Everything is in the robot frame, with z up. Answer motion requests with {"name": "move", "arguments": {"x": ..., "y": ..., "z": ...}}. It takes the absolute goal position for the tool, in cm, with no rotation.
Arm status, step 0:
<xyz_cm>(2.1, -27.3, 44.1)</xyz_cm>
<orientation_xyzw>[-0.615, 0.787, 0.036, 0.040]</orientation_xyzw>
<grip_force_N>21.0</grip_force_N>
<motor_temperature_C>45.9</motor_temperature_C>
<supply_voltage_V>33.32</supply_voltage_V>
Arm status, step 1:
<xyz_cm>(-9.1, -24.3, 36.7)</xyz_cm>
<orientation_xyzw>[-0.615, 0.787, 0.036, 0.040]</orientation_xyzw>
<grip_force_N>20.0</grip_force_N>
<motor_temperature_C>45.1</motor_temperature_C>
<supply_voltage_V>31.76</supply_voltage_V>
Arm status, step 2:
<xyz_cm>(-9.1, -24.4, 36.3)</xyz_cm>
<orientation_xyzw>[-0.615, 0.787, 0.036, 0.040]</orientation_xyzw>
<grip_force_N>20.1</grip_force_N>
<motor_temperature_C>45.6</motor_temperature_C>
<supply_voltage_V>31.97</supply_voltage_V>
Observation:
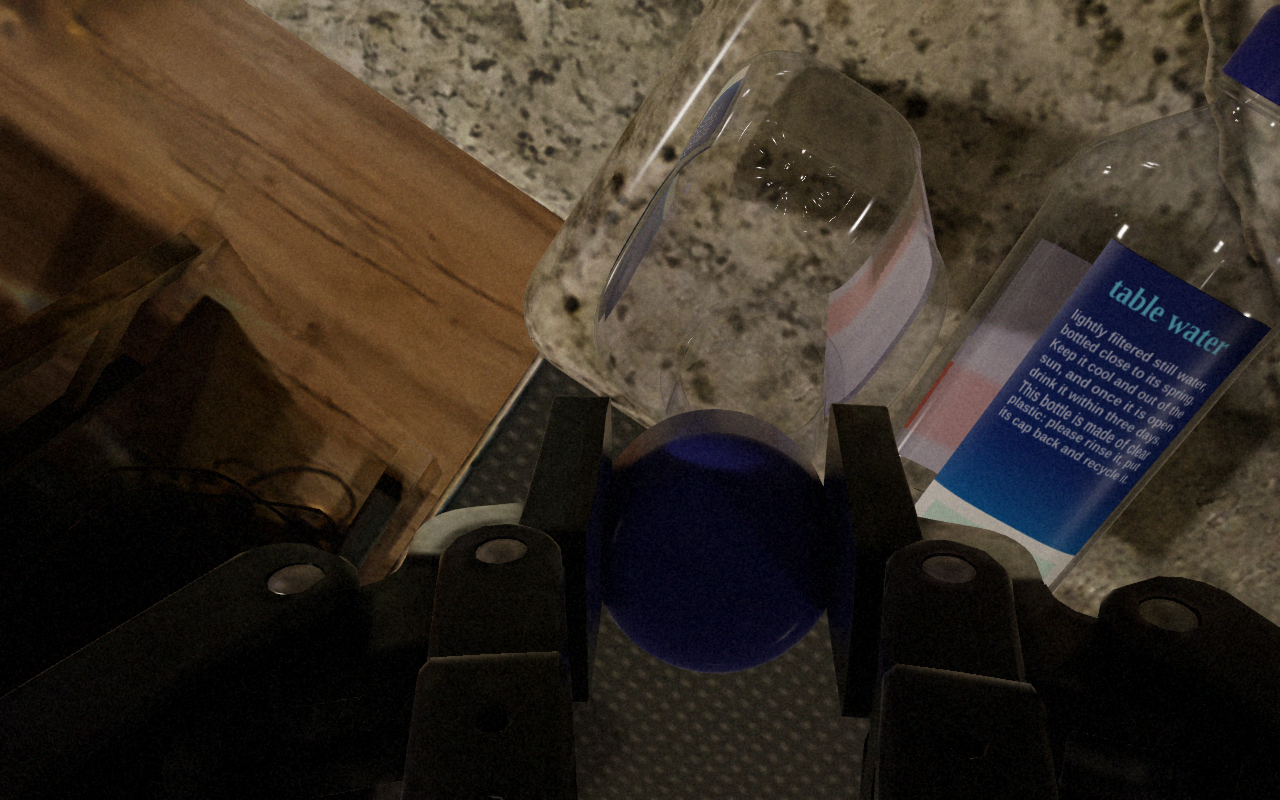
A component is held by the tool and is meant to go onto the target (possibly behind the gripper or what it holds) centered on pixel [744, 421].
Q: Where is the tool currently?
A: (-9.1, -24.4, 36.3)
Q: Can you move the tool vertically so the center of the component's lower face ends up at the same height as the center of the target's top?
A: {"name": "move", "arguments": {"x": -9.1, "y": -24.4, "z": 33.1}}
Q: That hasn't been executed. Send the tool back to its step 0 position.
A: {"name": "move", "arguments": {"x": 2.1, "y": -27.3, "z": 44.1}}
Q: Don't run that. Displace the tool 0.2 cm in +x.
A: {"name": "move", "arguments": {"x": -8.9, "y": -24.4, "z": 36.3}}
